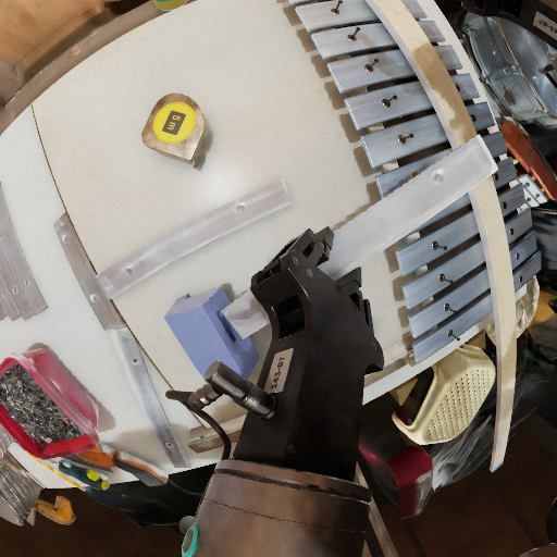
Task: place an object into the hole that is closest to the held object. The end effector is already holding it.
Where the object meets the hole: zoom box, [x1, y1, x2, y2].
[180, 270, 290, 380]
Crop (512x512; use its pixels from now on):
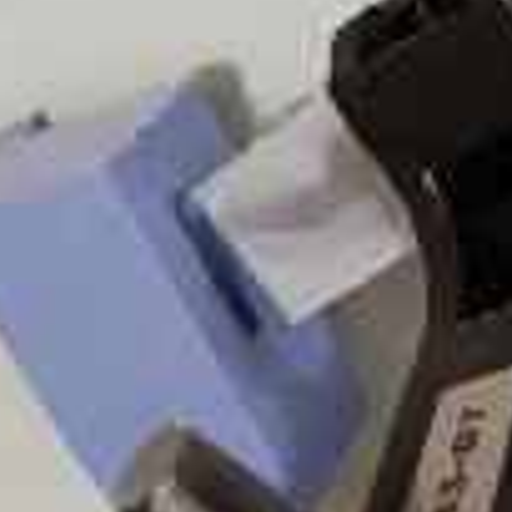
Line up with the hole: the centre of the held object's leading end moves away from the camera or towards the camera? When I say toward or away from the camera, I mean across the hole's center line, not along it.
towards
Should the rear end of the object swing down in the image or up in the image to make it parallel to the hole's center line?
down
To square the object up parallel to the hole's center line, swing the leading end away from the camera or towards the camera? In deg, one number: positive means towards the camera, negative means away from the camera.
3
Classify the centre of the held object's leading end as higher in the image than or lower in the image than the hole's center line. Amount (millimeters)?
higher, 0.5 mm
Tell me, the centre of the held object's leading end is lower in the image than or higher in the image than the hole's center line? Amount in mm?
higher, 0.5 mm
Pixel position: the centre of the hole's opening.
(216,265)
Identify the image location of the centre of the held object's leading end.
(243,256)
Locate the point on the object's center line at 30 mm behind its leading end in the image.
(357,182)
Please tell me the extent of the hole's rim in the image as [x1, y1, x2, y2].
[167, 183, 263, 345]
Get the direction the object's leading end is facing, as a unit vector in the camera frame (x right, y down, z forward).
[-0.75, 0.51, 0.41]
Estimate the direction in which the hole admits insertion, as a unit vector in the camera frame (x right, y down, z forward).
[-0.87, 0.28, 0.42]
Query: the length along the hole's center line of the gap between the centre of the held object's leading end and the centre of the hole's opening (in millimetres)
3.8 mm
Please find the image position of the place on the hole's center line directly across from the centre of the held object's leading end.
(232,262)
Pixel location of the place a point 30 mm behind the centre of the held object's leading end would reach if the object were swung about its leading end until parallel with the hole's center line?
(377,223)
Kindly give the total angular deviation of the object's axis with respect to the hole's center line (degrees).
15 deg
